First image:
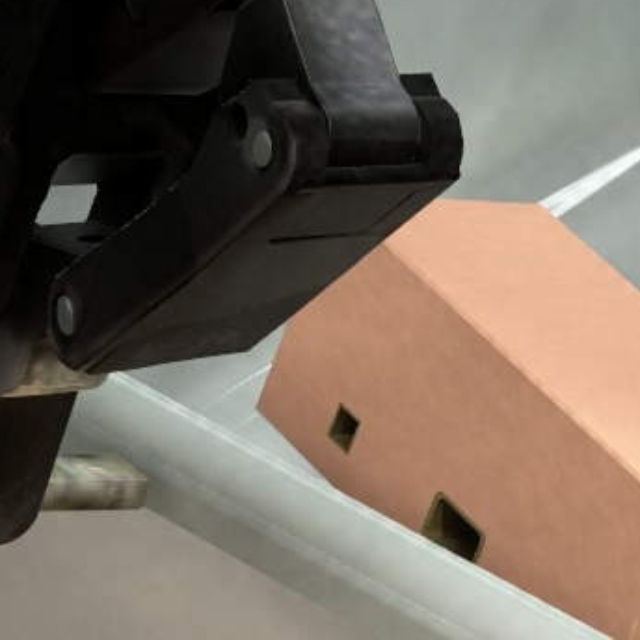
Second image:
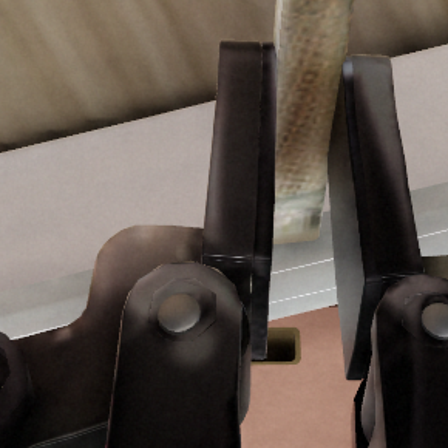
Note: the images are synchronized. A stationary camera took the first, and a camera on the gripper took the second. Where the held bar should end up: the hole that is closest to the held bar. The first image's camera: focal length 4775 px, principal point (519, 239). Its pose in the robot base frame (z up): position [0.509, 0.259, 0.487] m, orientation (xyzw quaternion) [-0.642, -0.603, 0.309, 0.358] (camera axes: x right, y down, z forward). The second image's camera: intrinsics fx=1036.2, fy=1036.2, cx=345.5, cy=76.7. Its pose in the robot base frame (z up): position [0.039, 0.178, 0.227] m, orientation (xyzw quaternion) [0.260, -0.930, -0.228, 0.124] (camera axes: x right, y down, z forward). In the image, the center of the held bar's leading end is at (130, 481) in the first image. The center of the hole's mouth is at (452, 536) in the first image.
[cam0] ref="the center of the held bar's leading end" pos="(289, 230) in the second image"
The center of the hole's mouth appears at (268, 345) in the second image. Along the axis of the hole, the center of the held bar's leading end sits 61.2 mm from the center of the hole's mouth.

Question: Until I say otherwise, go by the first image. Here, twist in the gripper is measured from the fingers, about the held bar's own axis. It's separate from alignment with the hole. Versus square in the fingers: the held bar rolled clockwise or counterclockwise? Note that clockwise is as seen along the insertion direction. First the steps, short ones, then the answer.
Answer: Across its leading end, its midline runs from (126, 497) to (134, 464)
Square in the fingers, that would run from (124, 496) to (136, 466)
So it's rolled about 9° counterclockwise
Final answer: Counterclockwise
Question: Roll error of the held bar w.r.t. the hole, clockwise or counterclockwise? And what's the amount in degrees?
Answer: 7 degrees counterclockwise
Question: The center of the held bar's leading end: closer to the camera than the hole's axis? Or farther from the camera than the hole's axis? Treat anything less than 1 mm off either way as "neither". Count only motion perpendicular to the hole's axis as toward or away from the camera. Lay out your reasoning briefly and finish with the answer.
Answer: The first image: leading end at (130, 481), hole at (452, 536)
The second image: leading end at (289, 230), hole at (268, 345)
Let g be the gap along the axis, d the offset away from the first image's camera, and s the offset downward in the first image
s ≈ -7.9 mm
In the first image it looks 44.4 mm out along the axis: 0.77 g + 0.63 d = 44.4
In the second image it looks 1.4 mm across the axis (right is positive): 0.78 d - 0.62 s = 1.4
Solving: g = 61.3 mm, d = -4.5 mm
Final answer: Closer
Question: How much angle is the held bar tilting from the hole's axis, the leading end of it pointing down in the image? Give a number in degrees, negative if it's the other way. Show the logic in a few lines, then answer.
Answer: Leading end at (130, 481)
10 mm back along its center line: (70, 482)
If it were straight, that would be at (70, 481)
The difference has a component of 1.1 px down in the image
At about 7.31 px/mm, that's 1.1 / 7.31 = 0.2 mm
Its rear end leans asin(0.2 / 10) = 1° that way, so its leading end points up in the image
Final answer: -1
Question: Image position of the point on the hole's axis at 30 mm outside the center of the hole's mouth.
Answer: (290, 537)
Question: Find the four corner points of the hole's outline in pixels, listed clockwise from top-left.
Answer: (440, 495), (482, 536), (465, 577), (424, 536)
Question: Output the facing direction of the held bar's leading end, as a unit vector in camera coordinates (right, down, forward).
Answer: [0.77, 0.02, 0.64]
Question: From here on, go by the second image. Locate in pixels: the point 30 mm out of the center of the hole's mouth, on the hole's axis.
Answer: (275, 276)
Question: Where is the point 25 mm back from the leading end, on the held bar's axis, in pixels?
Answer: (299, 136)
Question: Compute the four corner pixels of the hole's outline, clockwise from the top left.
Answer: (241, 330), (294, 330), (296, 361), (241, 362)
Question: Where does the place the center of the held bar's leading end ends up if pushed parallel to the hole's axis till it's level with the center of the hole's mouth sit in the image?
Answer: (271, 386)
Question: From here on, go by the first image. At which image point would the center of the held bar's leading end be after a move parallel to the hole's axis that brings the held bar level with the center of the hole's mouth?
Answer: (472, 482)
